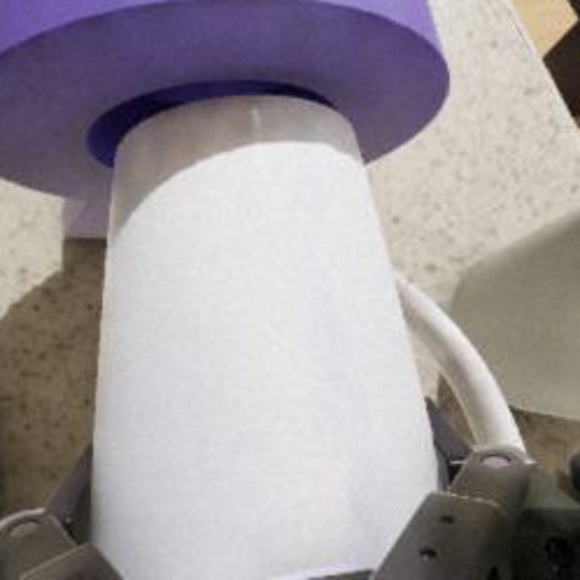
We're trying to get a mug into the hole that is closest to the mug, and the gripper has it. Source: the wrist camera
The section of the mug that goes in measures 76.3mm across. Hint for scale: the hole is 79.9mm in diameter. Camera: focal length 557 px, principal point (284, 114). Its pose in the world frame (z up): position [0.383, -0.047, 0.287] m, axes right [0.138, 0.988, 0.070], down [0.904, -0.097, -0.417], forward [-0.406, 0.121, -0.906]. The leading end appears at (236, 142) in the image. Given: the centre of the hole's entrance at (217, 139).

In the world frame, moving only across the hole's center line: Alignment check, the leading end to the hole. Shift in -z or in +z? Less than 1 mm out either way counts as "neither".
-z
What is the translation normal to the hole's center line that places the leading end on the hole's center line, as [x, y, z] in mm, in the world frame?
[0.0, -6.0, -7.1]
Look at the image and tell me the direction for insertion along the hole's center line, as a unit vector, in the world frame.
[-1.00, 0.00, 0.00]
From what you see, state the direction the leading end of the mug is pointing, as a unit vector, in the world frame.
[-1.00, 0.02, 0.00]
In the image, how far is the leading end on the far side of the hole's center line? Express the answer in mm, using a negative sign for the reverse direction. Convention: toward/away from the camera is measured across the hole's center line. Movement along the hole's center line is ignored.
-7.0
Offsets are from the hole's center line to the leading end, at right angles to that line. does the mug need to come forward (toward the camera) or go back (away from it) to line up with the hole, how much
back, 7.0 mm
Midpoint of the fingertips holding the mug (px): (266, 442)
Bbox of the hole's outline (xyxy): [85, 79, 339, 179]
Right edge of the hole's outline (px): (338, 126)
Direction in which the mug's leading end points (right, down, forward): [-0.12, -0.91, 0.41]
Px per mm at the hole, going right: 3.1
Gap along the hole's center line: 4.5 mm
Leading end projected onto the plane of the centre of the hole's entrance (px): (235, 128)
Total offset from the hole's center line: 9.2 mm
